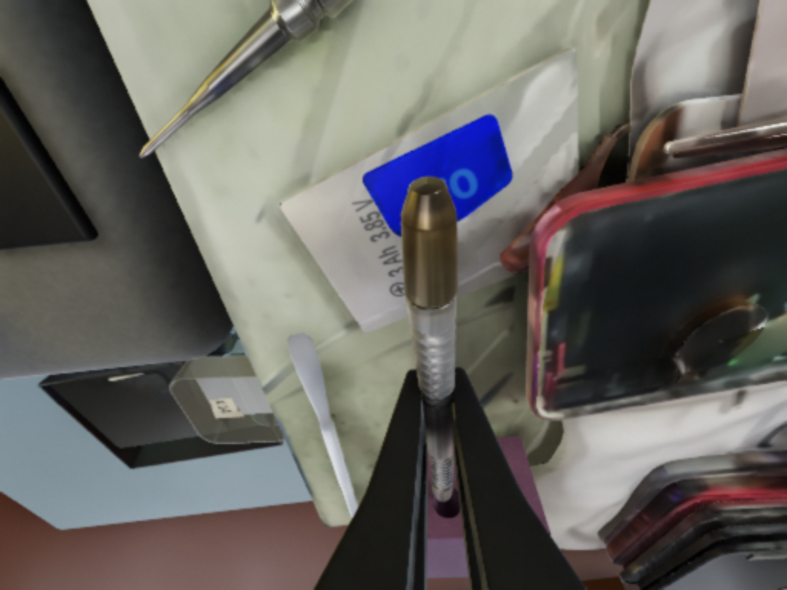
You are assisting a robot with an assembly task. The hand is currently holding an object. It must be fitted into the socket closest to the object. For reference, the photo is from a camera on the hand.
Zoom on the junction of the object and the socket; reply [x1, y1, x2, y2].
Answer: [370, 400, 530, 560]
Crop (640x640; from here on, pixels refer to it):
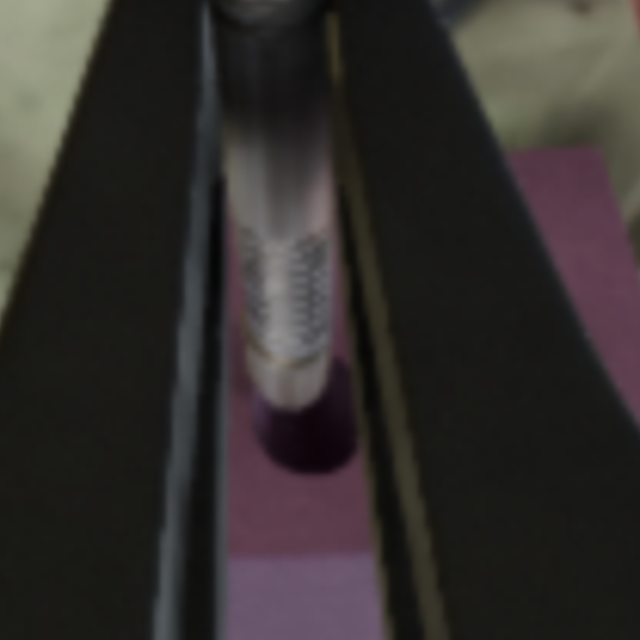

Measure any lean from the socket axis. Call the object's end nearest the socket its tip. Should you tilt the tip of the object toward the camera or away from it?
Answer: toward

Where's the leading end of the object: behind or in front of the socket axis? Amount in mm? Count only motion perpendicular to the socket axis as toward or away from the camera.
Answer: behind, 1.8 mm

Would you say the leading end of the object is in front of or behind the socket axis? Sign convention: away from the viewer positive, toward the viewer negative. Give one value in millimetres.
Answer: +1.8

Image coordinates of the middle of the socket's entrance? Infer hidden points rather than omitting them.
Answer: (309, 410)

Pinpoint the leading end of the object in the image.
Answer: (289, 377)

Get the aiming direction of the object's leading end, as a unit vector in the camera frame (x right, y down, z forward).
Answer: [0.12, 0.67, 0.73]

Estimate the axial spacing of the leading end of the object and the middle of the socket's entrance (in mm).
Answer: 2.9 mm

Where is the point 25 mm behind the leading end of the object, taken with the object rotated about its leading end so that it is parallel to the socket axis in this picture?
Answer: (276, 246)

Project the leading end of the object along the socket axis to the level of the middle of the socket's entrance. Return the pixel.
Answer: (291, 391)
